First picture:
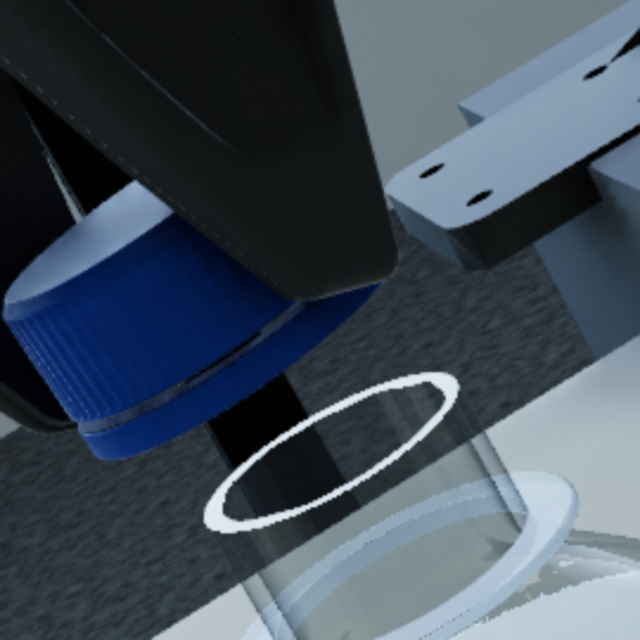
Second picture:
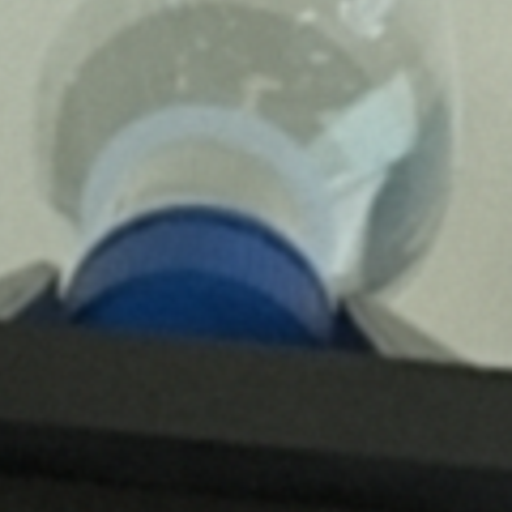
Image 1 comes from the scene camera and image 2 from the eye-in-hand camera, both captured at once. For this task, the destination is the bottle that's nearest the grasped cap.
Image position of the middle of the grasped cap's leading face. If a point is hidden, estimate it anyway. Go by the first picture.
(247, 352)
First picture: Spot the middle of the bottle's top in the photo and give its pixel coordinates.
(330, 451)
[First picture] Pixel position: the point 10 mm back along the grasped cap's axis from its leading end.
(178, 254)
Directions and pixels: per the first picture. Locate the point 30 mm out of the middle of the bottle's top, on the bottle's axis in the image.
(152, 141)
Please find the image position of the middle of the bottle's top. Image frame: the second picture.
(188, 279)
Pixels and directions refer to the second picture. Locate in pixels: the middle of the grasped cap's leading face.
(198, 334)
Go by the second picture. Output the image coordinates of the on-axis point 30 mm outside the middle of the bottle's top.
(132, 435)
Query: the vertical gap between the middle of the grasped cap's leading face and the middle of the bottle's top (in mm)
10.2
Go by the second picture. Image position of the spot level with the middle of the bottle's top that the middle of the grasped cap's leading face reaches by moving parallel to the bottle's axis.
(213, 286)
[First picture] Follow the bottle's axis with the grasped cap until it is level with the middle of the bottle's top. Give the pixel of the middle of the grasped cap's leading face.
(306, 456)
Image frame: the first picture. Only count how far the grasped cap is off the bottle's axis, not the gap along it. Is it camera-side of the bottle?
No.
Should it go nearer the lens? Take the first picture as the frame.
Yes
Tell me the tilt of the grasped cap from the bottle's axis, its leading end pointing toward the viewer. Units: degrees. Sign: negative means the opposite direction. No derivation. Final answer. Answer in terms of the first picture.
3.2
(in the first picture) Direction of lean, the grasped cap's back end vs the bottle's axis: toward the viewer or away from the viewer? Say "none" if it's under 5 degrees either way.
none
